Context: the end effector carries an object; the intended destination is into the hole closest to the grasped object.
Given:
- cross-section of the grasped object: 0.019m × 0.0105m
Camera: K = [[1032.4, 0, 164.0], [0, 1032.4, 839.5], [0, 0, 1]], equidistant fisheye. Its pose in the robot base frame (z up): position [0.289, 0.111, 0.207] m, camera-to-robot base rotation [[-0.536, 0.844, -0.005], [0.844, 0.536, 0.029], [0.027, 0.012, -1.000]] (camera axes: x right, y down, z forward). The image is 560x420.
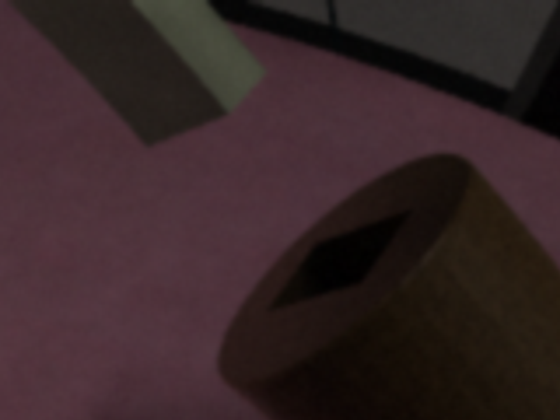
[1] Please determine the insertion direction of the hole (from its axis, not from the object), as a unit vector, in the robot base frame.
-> [-0.01, 0.88, -0.48]
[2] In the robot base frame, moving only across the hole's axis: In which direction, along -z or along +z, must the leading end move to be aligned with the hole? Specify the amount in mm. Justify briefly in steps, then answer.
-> Move right ≈ -2.9 mm, along [-0.82, 0.27, 0.50]
Move to the far side ≈ 1.2 mm, along [-0.57, -0.40, -0.72]
z: -2.9 × 0.5 + 1.2 × -0.72 = -2.3 mm
=> -z, 2.3 mm
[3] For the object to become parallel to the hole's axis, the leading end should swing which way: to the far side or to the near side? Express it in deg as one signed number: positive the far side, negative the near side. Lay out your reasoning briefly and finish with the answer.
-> If it were straight, the object would be seen about 83° from end-on
It's seen about 77° from end-on
Its rear end leans 83 - 77 = 6° to the near side, so its leading end points to the far side
=> -6
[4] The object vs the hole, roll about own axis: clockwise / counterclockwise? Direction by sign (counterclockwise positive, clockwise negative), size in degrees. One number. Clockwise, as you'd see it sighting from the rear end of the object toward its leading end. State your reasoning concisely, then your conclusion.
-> Across its leading end, its midline runs from (186, 131) to (223, 89)
Matched to the hole, that would run from (185, 131) to (224, 89)
So it's rolled about 1° counterclockwise
=> 1
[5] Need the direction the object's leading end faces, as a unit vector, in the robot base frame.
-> [0.01, 0.80, -0.61]
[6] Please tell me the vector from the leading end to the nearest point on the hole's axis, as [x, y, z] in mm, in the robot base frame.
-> [1.7, -1.3, -2.3]
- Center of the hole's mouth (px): (336, 261)
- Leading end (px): (205, 110)
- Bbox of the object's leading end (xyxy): [147, 71, 267, 147]
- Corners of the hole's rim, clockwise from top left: (315, 244), (414, 208), (361, 282), (265, 312)
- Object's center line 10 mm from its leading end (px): (155, 58)
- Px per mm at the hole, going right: 6.7
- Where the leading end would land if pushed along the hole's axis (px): (353, 250)
